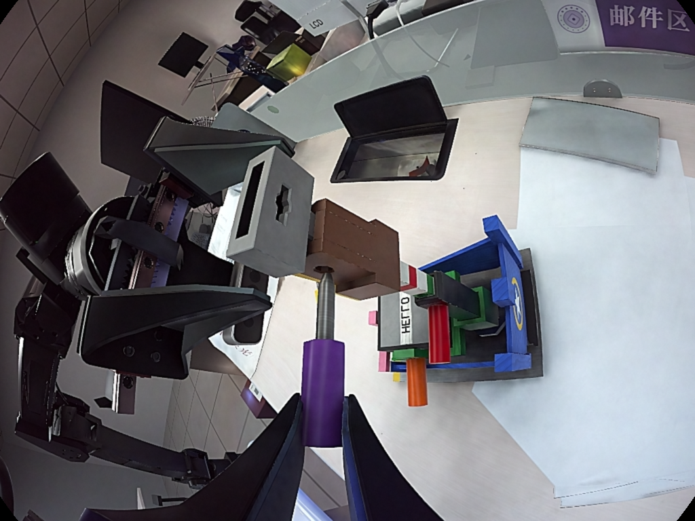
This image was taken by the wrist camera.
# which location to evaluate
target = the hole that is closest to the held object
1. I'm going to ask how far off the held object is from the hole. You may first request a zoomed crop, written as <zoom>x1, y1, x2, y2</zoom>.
<zoom>300, 230, 400, 330</zoom>
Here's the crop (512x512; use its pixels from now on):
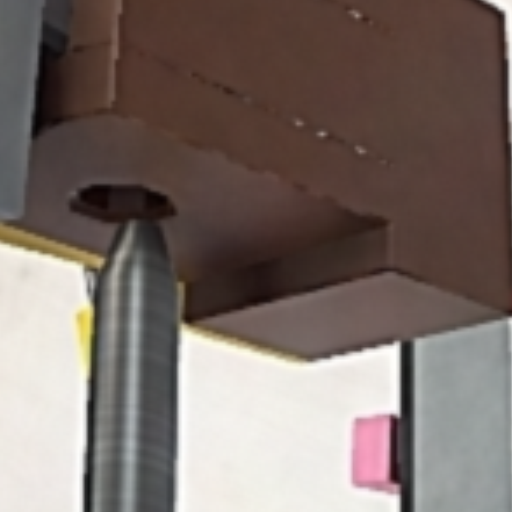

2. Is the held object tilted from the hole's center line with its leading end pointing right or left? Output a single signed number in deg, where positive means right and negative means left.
-1

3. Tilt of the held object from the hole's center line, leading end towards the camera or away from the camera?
Away

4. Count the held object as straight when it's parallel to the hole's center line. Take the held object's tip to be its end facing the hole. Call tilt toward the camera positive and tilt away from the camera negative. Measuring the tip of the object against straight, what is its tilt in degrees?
-9°

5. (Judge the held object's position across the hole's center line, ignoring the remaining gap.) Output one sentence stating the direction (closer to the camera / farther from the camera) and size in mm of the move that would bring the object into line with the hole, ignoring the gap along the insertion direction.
Move it 1.7 mm farther from the camera.

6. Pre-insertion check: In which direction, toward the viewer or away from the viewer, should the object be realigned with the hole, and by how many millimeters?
Away from the viewer, 1.7 mm
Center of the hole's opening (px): (121, 203)
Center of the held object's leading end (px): (139, 228)
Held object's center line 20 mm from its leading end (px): (130, 459)
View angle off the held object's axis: 61°
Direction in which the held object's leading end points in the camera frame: [0.00, -0.85, 0.52]
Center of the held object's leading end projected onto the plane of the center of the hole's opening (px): (141, 198)
